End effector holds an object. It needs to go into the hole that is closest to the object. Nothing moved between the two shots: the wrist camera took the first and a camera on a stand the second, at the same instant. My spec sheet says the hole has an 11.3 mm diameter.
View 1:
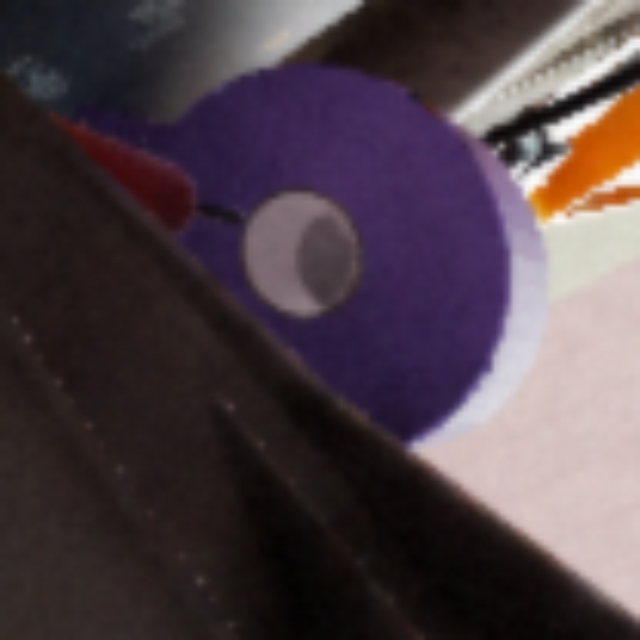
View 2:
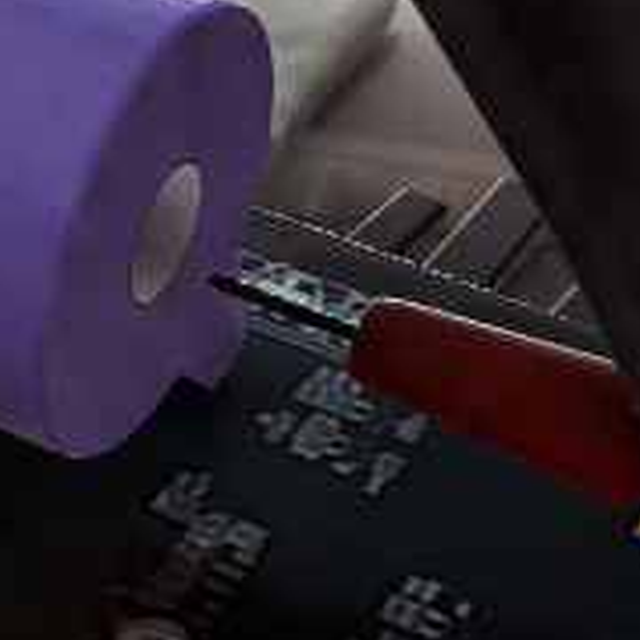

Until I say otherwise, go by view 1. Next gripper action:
Swing the object's back end 9° toward the viewer, pivoting on its leading end. Move the object 2.0 mm toward the bottom of the picture and 5.4 mm toward the viewer. Then push it straight in.
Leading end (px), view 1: (243, 219)
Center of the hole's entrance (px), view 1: (300, 252)
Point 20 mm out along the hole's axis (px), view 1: (218, 236)
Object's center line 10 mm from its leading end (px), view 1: (187, 206)
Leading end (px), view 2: (200, 275)
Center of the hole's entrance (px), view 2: (166, 233)
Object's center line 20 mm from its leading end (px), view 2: (444, 368)
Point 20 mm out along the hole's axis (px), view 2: (408, 324)
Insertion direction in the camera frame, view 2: [-0.84, -0.32, 0.44]
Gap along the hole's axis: 1.9 mm
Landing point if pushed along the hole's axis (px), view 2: (178, 267)
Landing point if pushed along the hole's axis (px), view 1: (250, 220)
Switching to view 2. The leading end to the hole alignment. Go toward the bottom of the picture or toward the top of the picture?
Up
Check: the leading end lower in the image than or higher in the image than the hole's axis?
Lower
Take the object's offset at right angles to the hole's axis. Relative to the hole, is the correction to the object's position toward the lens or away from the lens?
Toward the lens
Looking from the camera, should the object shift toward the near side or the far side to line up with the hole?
Near side
